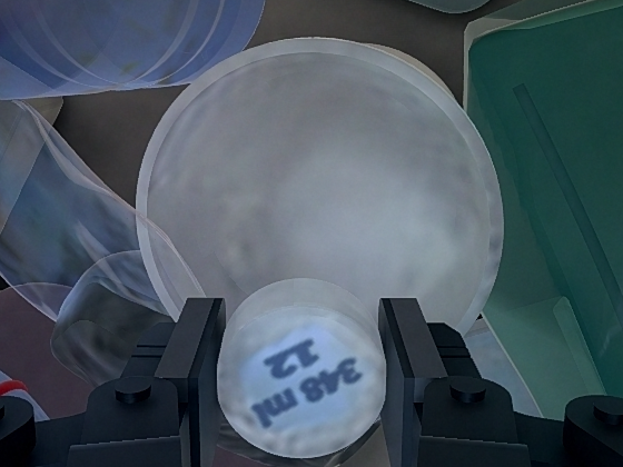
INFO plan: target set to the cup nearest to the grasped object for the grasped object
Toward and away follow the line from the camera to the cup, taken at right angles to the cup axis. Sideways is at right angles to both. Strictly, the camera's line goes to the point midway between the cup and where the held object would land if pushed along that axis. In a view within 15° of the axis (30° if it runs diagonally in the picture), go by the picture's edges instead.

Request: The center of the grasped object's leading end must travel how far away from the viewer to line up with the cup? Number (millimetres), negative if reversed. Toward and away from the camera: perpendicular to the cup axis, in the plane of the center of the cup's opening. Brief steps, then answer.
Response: Leading end at (301, 351), cup at (312, 228)
Gap along the axis ≈ 13.5 mm
Pushed straight in, it lands at (313, 323)
Its miss has a component of 84.0 px away from the viewer
Scale that way ≈ 4.55 px/mm
Offset = 84.0 / 4.55 = 18.5 mm
=> -18.5

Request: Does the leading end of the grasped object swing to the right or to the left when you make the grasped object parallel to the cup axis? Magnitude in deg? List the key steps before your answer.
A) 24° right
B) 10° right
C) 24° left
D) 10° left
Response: Leading end at (301, 351)
10 mm back along its center line: (302, 376)
If it were straight, that would be at (291, 374)
The difference has a component of 10.3 px to the right
At about 5.57 px/mm, that's 10.3 / 5.57 = 1.8 mm
Its tail end leans asin(1.8 / 10) = 10° that way, so its leading end points to the left
=> B
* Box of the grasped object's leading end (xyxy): [221, 276, 381, 421]
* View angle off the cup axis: 19°
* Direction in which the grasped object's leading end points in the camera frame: [-0.03, -0.27, 0.96]
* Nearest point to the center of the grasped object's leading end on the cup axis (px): (300, 248)
